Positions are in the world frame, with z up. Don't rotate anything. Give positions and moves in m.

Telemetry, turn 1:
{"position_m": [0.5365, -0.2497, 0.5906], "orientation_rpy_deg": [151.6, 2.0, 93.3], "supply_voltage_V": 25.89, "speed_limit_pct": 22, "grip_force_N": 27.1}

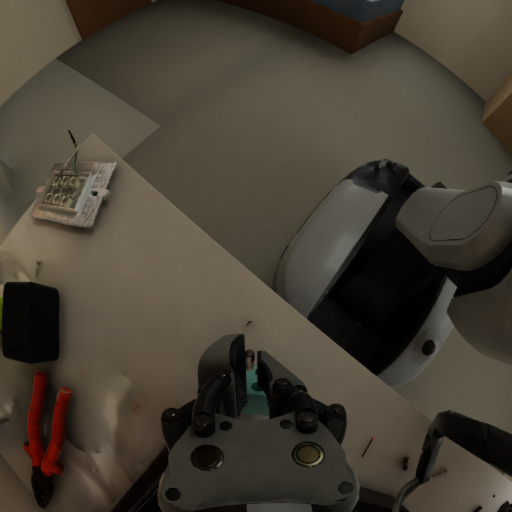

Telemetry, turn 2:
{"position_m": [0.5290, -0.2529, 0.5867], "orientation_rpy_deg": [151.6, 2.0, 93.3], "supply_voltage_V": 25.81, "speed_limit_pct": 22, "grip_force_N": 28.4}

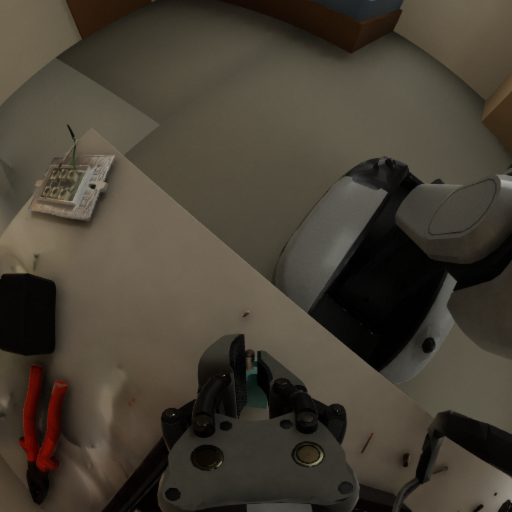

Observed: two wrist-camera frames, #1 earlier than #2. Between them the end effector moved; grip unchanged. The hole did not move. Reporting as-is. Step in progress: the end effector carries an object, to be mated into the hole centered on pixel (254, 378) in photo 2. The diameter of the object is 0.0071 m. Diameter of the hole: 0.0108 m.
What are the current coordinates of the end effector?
[0.5290, -0.2529, 0.5867]

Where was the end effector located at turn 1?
[0.5365, -0.2497, 0.5906]
